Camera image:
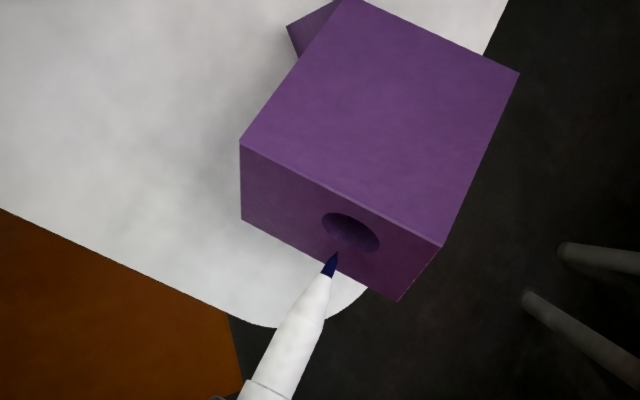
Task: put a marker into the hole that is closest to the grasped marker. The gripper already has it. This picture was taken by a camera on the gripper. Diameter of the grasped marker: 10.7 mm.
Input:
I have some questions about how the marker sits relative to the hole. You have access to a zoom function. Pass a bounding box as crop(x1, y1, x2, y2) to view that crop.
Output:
crop(230, 160, 470, 400)
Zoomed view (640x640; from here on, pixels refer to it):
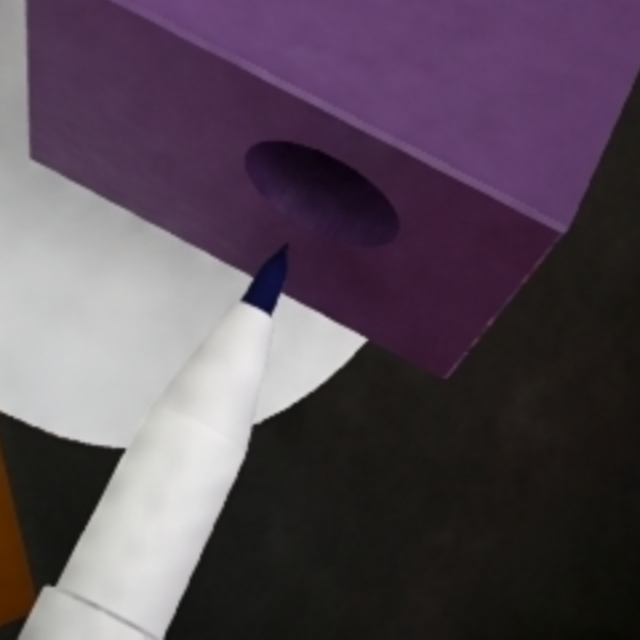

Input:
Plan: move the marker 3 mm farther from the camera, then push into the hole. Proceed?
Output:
No. That move goes the wrong way. Swing the marker's tail end 3° left and 5° closer to the camera, pivoting on its leading end. Shift the marker 3 mm closer to the camera. Then guide it straight in.

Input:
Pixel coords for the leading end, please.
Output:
(288, 240)

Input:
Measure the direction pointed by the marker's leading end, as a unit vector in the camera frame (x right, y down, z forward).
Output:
[0.43, -0.82, 0.38]

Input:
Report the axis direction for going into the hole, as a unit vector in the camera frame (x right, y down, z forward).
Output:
[0.46, -0.76, 0.46]

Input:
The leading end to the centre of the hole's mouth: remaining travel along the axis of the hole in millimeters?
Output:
4 mm

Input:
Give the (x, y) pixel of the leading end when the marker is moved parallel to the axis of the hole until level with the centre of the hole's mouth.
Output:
(308, 204)
